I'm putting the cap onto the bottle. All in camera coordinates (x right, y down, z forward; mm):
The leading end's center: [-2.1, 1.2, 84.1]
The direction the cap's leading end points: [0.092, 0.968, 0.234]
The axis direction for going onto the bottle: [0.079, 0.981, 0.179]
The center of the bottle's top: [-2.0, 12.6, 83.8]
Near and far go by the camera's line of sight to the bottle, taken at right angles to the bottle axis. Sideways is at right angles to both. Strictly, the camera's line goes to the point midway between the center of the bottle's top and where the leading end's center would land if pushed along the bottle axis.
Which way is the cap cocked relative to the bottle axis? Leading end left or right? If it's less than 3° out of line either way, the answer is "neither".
neither

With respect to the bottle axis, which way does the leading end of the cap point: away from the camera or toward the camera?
Away

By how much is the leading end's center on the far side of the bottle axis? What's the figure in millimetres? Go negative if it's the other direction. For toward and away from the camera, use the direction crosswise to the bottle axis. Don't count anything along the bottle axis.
2.3

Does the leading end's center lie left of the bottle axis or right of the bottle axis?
Right
